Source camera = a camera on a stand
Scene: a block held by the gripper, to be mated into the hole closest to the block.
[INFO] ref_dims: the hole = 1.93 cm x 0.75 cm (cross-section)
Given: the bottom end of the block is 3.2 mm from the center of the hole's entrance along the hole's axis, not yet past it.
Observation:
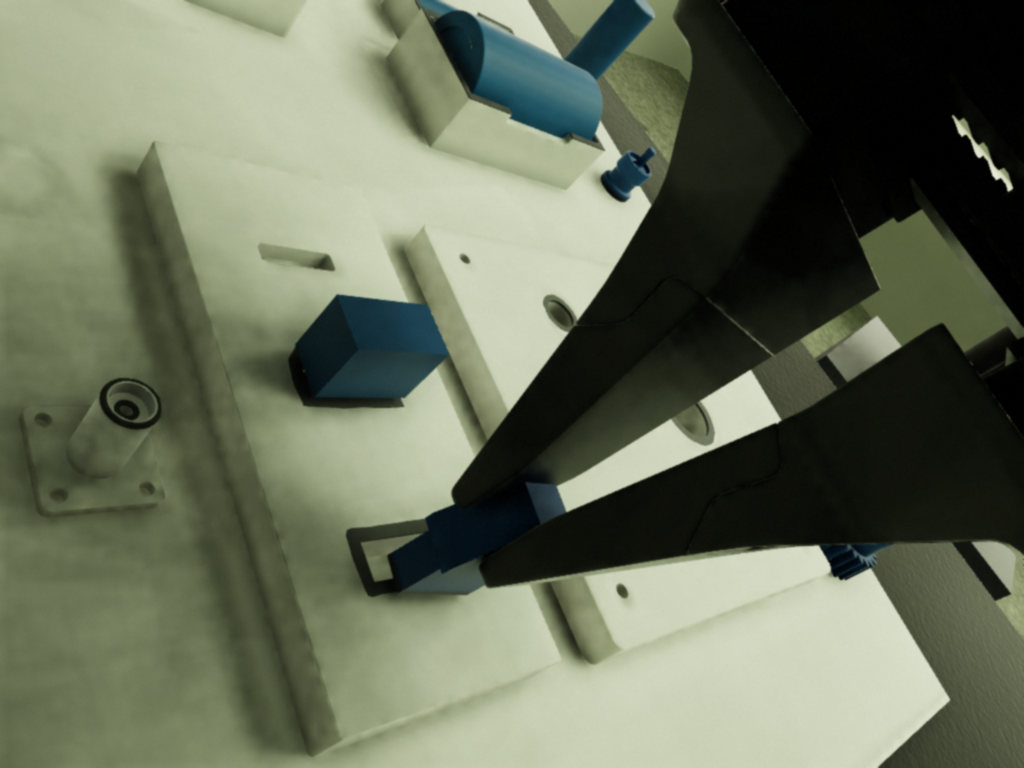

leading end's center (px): (428, 575)
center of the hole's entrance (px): (411, 553)
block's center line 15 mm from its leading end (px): (496, 536)
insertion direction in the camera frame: [-0.63, 0.55, 0.56]
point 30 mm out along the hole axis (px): (521, 468)
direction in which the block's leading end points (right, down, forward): [-0.77, 0.51, 0.39]
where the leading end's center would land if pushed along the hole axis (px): (417, 583)
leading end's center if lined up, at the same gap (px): (422, 545)

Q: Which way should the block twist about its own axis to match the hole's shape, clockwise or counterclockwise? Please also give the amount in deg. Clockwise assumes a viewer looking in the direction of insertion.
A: 6 degrees counterclockwise

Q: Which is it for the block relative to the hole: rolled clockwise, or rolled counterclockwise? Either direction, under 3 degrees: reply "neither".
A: clockwise

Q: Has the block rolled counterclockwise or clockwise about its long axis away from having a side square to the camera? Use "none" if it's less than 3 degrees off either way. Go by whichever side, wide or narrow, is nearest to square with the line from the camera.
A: clockwise

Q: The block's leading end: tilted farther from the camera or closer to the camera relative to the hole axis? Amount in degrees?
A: 11 degrees closer

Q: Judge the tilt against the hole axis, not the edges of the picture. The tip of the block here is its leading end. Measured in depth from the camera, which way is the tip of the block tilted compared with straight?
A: Toward the camera

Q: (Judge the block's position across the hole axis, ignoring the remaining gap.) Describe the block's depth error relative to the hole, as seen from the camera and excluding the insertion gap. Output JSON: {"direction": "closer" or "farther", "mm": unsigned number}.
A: {"direction": "closer", "mm": 3}

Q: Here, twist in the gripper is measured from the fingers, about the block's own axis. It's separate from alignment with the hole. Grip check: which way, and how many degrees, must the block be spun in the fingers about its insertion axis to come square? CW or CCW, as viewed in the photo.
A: CCW 5°
